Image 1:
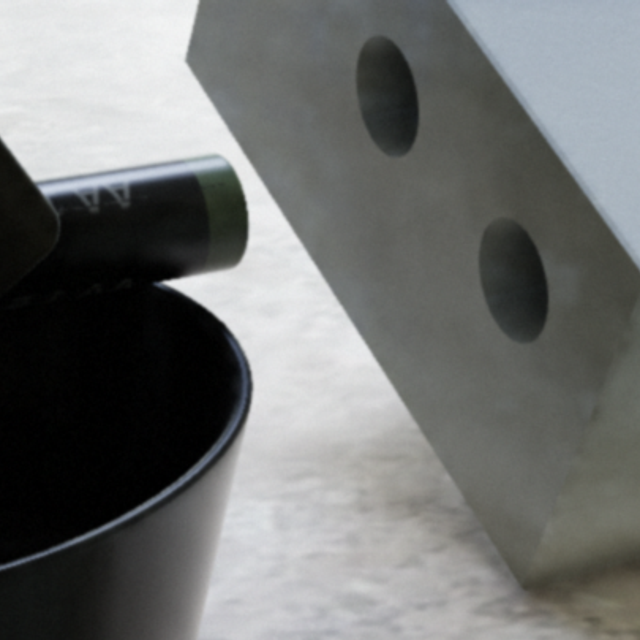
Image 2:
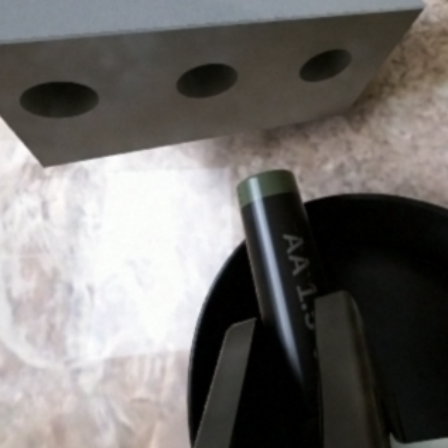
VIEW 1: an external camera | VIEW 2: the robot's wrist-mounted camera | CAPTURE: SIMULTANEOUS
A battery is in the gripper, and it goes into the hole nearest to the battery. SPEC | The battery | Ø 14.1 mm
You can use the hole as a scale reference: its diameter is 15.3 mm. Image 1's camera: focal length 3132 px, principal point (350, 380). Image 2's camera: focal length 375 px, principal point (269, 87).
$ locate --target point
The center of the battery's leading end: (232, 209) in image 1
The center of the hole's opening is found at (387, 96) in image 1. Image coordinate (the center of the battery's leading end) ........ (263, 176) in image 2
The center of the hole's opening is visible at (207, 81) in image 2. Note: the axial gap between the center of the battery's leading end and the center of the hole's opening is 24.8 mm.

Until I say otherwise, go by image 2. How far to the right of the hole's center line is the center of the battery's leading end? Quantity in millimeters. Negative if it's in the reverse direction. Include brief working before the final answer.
Leading end at (263, 176), hole at (207, 81)
Gap along the axis ≈ 24.8 mm
Pushed straight in, it lands at (238, 87)
Its miss has a component of 28.4 px right
Scale that way ≈ 3.93 px/mm
Offset = 28.4 / 3.93 = 7.2 mm
So: 7.2
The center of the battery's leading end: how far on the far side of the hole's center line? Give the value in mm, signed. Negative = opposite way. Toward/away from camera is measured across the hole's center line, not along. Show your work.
Image 2: leading end at (263, 176), hole at (207, 81)
Image 1: leading end at (232, 209), hole at (387, 96)
Let g be the gap along the axis, d the offset away from image 2's camera, and s the offset to the right in image 2
s ≈ 7.2 mm
In image 2 it looks 24.4 mm out along the axis: 0.85 g + 0.53 d - 0.02 s = 24.4
In image 1 it looks 9.6 mm across the axis (down is positive): 0.82 d + 0.57 s = 9.6
Solving: g = 24.7 mm, d = 6.7 mm
So: 6.7
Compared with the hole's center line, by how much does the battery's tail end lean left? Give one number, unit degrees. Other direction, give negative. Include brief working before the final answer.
Leading end at (263, 176)
30 mm back along its center line: (300, 323)
If it were straight, that would be at (304, 321)
The difference has a component of 4.0 px left
At about 5.17 px/mm, that's 4.0 / 5.17 = 0.8 mm
Its tail end leans asin(0.8 / 30) = 2° that way, so its leading end points right
So: 2
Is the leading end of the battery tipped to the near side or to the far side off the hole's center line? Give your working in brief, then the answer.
If it were straight, the battery would be seen about 74° from end-on
It's seen about 72° from end-on
Its tail end leans 74 - 72 = 2° to the near side, so its leading end points to the far side
So: Far side
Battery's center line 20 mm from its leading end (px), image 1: (80, 234)
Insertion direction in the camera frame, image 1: [0.87, -0.21, 0.45]
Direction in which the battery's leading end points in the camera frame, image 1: [0.88, -0.17, 0.45]
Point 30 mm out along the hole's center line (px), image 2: (235, 200)
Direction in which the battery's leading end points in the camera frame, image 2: [-0.25, -0.83, 0.50]
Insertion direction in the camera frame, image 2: [-0.28, -0.84, 0.48]
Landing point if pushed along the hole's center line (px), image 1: (410, 171)
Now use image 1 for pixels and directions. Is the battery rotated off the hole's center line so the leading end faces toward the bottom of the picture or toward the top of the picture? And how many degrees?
Down, 2°
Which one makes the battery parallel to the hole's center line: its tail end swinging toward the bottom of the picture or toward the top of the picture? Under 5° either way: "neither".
neither
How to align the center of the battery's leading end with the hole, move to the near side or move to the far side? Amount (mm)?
Far side, 2.0 mm
